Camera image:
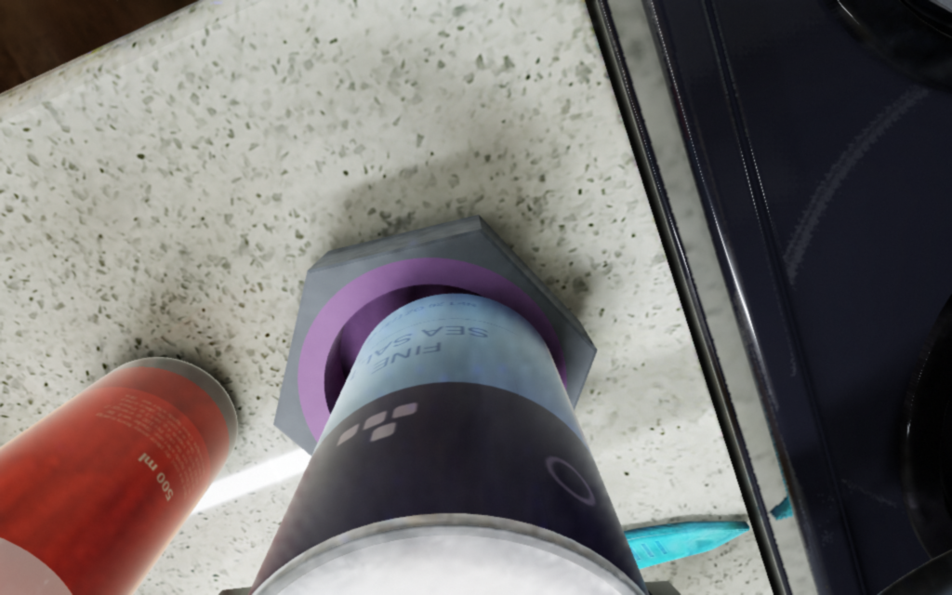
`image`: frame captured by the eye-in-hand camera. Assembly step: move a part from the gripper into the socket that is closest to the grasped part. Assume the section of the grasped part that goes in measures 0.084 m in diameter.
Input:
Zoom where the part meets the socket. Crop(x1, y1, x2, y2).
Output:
crop(220, 25, 790, 595)
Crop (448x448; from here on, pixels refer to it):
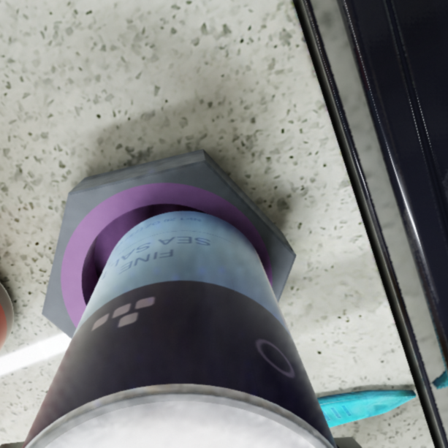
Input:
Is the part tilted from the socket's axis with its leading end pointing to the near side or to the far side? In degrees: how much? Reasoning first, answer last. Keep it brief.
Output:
If it were straight, the part would be seen about 26° from end-on
It's seen about 26° from end-on
Its tail end leans 26 - 26 = 0°
=> 0°
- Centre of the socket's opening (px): (167,285)
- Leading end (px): (184,288)
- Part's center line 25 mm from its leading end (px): (184,312)
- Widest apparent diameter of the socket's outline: 171 px
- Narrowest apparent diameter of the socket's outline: 154 px
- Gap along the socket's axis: 1.7 mm
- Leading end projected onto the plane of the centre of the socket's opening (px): (184,287)
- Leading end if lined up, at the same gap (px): (167,287)
